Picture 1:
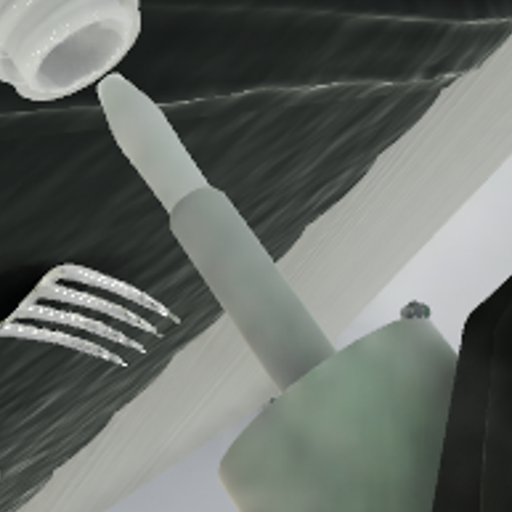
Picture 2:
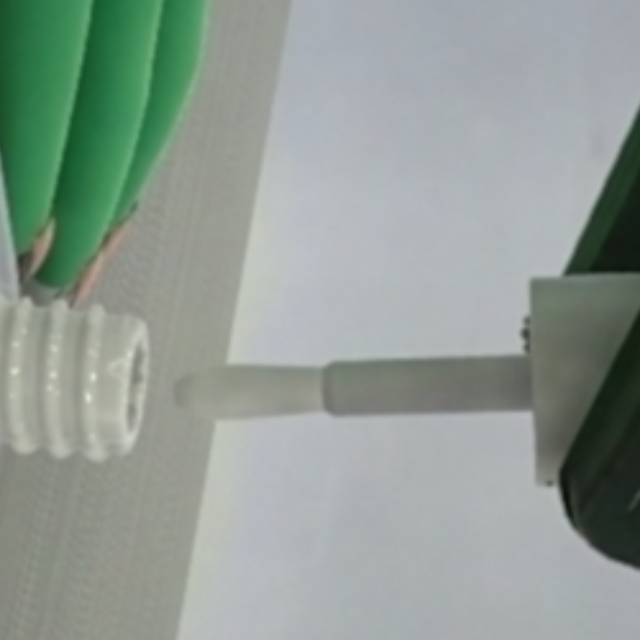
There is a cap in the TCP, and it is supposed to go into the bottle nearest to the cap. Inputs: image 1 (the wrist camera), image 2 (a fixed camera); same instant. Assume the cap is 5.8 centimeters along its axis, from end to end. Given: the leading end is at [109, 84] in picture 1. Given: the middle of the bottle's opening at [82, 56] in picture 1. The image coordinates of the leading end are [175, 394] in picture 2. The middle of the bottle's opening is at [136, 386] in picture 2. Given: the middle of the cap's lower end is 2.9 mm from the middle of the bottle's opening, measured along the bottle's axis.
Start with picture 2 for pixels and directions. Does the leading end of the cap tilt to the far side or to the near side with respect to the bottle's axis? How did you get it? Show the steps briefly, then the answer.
If it were straight, the cap would be seen about 82° from end-on
It's seen about 81° from end-on
Its tail end leans 82 - 81 = 1° to the near side, so its leading end points to the far side
Final answer: far side
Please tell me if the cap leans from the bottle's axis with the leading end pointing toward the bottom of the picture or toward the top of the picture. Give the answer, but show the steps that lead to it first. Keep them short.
Leading end at [175, 394]
30 mm back along its center line: [571, 381]
If it were straight, that would be at [569, 436]
The difference has a component of 54.8 px toward the top of the picture
At about 13.35 px/mm, that's 54.8 / 13.35 = 4.1 mm
Its tail end leans asin(4.1 / 30) = 8° that way, so its leading end points toward the bottom of the picture
Final answer: down
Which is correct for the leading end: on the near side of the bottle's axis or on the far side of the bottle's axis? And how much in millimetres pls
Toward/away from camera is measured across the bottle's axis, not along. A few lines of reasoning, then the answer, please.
Picture 2: leading end at [175, 394], bottle at [136, 386]
Picture 1: leading end at [109, 84], bottle at [82, 56]
Let g be the gap along the axis, d the offset away from picture 2's camera, and s the offset downward in picture 2
s ≈ 0.2 mm
In picture 2 it looks 3.0 mm out along the axis: 0.99 g + 0.15 d = 3.0
In picture 1 it looks 0.4 mm across the axis (right is positive): 1.0 d - 0.1 s = 0.4
Solving: g = 3.0 mm, d = 0.4 mm
Final answer: far side, 0.4 mm
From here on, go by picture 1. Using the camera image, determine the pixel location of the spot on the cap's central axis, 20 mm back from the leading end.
[262, 305]
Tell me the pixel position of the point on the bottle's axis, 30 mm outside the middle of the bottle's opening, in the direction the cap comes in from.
[334, 402]
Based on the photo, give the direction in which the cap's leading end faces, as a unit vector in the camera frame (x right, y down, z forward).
[-0.57, -0.69, 0.44]
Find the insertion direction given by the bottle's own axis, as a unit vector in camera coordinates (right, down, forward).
[-0.60, -0.74, 0.31]
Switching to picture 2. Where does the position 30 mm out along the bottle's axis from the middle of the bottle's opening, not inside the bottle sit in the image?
[531, 429]
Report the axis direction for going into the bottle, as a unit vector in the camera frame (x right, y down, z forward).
[-0.99, -0.10, 0.05]
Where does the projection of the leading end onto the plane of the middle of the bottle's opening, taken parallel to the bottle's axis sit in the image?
[137, 389]
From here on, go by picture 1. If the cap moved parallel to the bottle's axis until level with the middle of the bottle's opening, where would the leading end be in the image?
[87, 54]
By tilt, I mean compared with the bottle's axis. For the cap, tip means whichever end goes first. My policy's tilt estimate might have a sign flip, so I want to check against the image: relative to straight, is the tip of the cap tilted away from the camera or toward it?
The tip is tilted away from the camera.
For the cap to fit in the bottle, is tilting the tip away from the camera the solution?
No
